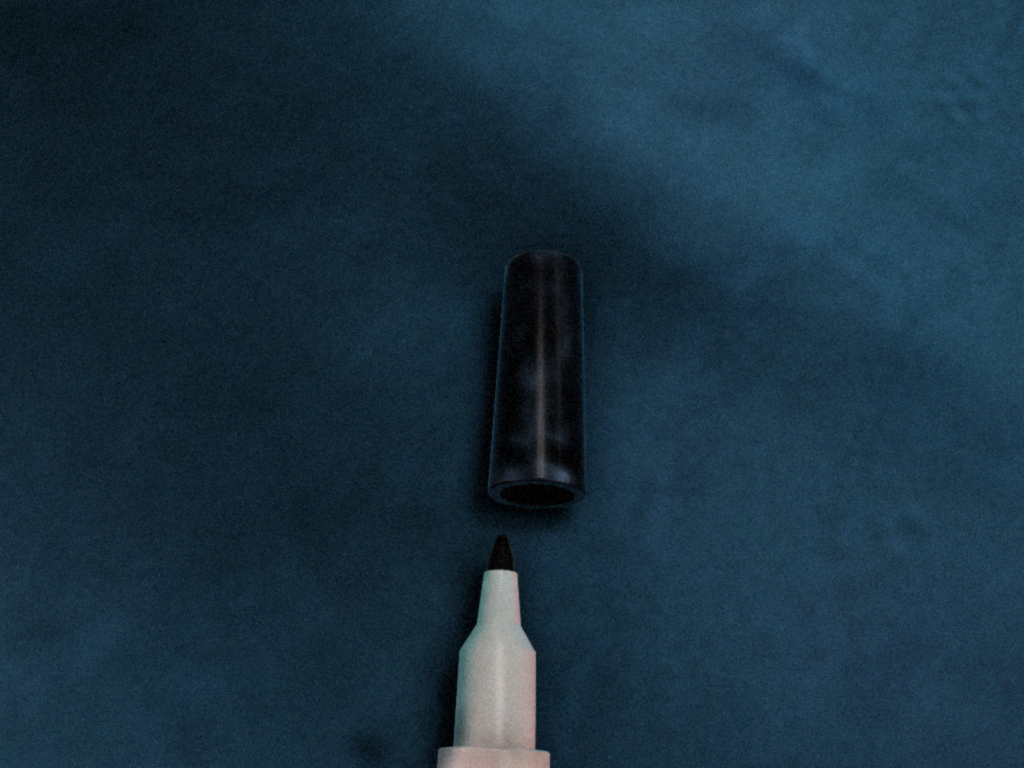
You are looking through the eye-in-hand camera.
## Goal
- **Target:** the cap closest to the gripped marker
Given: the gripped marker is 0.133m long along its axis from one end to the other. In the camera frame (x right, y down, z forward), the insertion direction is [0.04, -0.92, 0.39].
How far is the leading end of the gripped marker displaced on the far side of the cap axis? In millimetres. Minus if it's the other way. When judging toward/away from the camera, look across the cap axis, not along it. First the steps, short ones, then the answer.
Leading end at (502, 535), cap at (537, 495)
Gap along the axis ≈ 8.1 mm
Pushed straight in, it lands at (504, 486)
Its miss has a component of 7.1 px towards the camera
Scale that way ≈ 1.79 px/mm
Offset = 7.1 / 1.79 = 4.0 mm
=> -4.0
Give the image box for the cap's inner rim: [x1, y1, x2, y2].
[499, 483, 574, 505]
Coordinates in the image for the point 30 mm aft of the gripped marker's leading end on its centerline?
(494, 735)
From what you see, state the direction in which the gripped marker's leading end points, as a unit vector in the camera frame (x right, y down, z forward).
[0.03, -0.92, 0.39]
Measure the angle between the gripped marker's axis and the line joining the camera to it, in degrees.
75 deg
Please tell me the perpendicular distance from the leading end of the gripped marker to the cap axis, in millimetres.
6.7 mm
